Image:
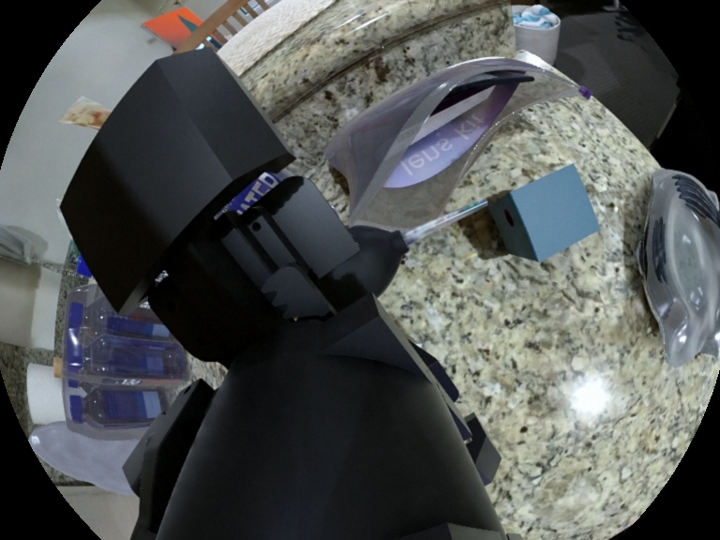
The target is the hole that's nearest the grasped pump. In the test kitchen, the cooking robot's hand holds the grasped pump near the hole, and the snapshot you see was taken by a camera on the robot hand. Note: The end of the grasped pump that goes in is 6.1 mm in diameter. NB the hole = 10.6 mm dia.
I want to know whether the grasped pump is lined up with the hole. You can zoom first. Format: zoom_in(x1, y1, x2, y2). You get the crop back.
zoom_in(410, 140, 520, 250)
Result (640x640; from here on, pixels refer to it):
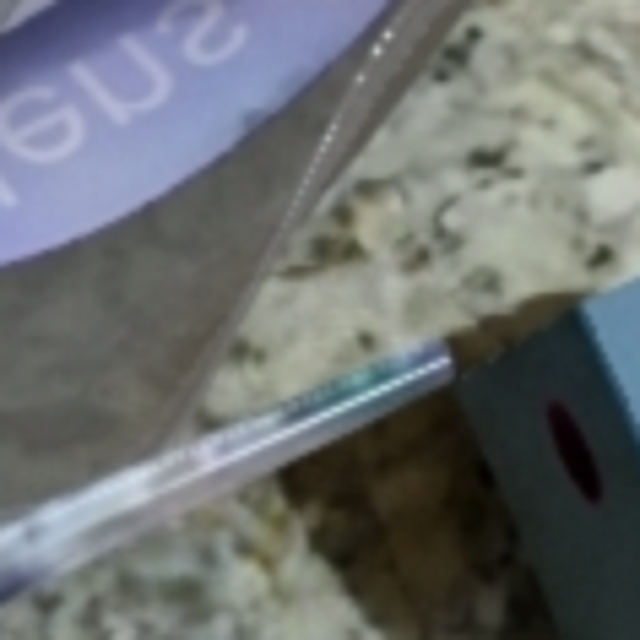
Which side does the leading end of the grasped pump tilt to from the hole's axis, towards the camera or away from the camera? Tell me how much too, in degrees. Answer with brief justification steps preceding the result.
If it were straight, the grasped pump would be seen about 76° from end-on
It's seen about 75° from end-on
Its tail end leans 76 - 75 = 1° towards the camera, so its leading end points away from the camera
Final answer: 1° away
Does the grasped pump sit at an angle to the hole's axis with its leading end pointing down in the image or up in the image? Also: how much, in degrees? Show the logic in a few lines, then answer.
Leading end at (452, 354)
30 mm back along its center line: (194, 477)
If it were straight, that would be at (193, 475)
The difference has a component of 2.2 px down in the image
At about 10.0 px/mm, that's 2.2 / 10.0 = 0.2 mm
Its tail end leans asin(0.2 / 30) = 0° that way
Final answer: 0°
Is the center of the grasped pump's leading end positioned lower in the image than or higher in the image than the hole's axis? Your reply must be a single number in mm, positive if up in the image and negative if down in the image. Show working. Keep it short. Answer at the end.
Leading end at (452, 354), hole at (574, 453)
Gap along the axis ≈ 6.3 mm
Pushed straight in, it lands at (504, 330)
Its miss has a component of 140.7 px up in the image
Scale that way ≈ 10.14 px/mm
Offset = 140.7 / 10.14 = 13.9 mm
Final answer: 13.9
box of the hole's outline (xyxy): [548, 402, 600, 503]
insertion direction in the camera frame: [0.86, -0.40, -0.32]
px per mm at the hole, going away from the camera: 2.8
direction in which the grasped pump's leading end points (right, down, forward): [0.86, -0.41, -0.30]
